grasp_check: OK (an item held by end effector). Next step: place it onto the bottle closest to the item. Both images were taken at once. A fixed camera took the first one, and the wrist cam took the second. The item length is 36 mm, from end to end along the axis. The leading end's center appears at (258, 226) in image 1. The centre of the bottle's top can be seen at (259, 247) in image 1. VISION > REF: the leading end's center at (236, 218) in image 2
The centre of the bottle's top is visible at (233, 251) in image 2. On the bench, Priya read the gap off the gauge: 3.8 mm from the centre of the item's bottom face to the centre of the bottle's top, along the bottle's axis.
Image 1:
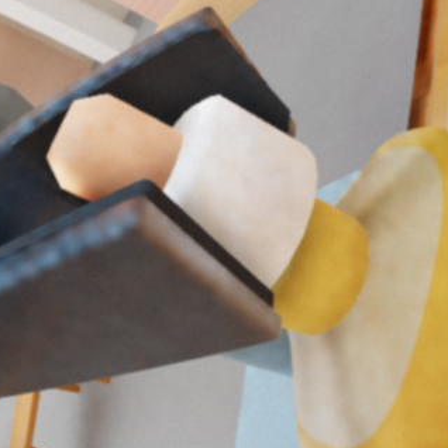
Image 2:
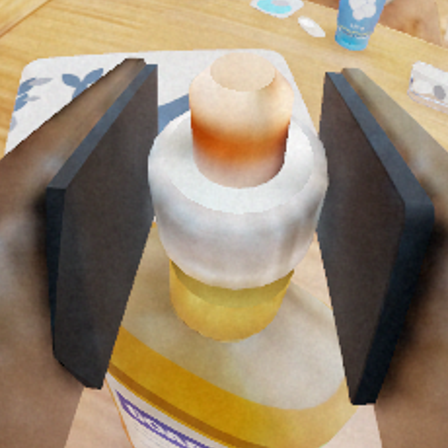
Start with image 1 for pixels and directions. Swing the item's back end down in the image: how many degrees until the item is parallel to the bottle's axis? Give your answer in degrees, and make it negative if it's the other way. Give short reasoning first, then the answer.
Leading end at (258, 226)
30 mm back along its center line: (95, 146)
If it were straight, that would be at (94, 153)
The difference has a component of 8.0 px up in the image
At about 6.84 px/mm, that's 8.0 / 6.84 = 1.2 mm
Its back end leans asin(1.2 / 30) = 2° that way, so its leading end points down in the image
Answer: 2
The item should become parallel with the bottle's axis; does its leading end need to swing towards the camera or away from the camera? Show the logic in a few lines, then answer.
Leading end at (258, 226)
30 mm back along its center line: (95, 146)
If it were straight, that would be at (94, 153)
The difference has a component of 2.2 px away from the camera
At about 0.9 px/mm, that's 2.2 / 0.9 = 2.4 mm
Its back end leans asin(2.4 / 30) = 5° that way, so its leading end points towards the camera
Answer: away
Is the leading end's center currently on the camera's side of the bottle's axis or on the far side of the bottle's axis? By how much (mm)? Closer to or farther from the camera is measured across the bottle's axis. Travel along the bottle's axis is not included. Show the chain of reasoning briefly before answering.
Image 1: leading end at (258, 226), bottle at (259, 247)
Image 2: leading end at (236, 218), bottle at (233, 251)
Let g be the gap along the axis, d the offset away from image 1's camera, and s the offset downward in image 1
s ≈ -3.3 mm
In image 1 it looks 1.3 mm out along the axis: 0.87 g + 0.49 d + 0.01 s = 1.3
In image 2 it looks 6.4 mm out along the axis: 0.56 g - 0.7 d - 0.44 s = 6.4
Solving: g = 3.8 mm, d = -4.0 mm
Answer: 4.0 mm to the camera's side
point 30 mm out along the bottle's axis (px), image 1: (104, 182)
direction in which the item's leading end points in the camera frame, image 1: [0.76, 0.38, 0.52]
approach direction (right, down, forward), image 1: [0.74, 0.33, 0.59]
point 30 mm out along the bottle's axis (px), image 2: (253, 140)
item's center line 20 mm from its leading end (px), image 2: (239, 148)
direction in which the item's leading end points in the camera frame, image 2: [-0.02, 0.62, 0.79]
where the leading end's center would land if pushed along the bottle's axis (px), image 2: (234, 230)
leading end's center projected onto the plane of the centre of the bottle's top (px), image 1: (276, 234)
